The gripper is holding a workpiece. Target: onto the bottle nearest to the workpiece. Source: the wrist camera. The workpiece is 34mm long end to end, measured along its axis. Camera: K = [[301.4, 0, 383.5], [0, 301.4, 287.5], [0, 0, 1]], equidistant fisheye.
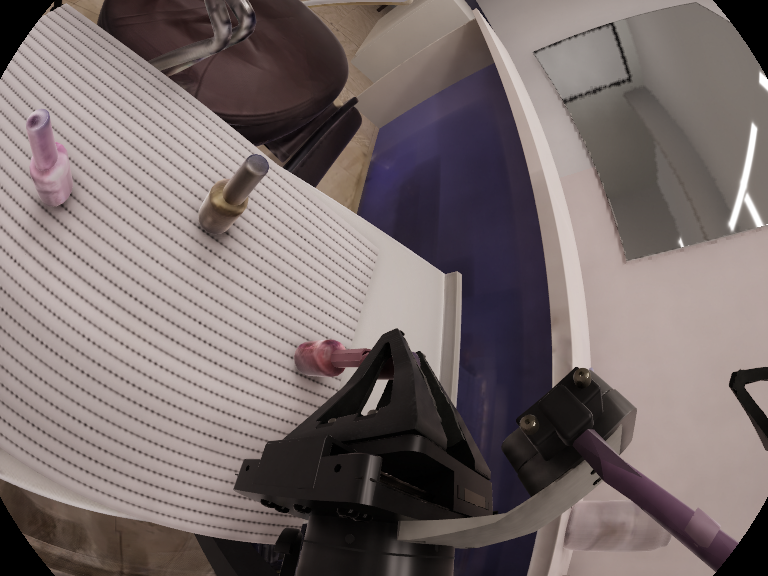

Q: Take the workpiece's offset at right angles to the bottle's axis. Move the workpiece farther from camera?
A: Yes
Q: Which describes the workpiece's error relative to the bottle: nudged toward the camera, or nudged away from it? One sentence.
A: It's nudged toward the camera.
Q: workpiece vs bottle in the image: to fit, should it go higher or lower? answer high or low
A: high
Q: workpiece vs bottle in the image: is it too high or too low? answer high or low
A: low
